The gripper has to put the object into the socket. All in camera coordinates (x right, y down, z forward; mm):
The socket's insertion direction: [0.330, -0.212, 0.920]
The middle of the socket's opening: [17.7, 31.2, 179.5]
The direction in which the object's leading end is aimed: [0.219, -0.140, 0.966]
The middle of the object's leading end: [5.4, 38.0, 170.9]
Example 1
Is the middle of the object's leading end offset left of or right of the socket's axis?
Left
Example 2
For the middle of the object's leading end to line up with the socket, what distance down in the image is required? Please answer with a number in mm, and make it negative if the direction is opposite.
-4.7
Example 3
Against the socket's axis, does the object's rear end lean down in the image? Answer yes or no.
No
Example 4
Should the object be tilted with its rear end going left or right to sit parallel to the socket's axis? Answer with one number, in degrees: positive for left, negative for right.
6.6
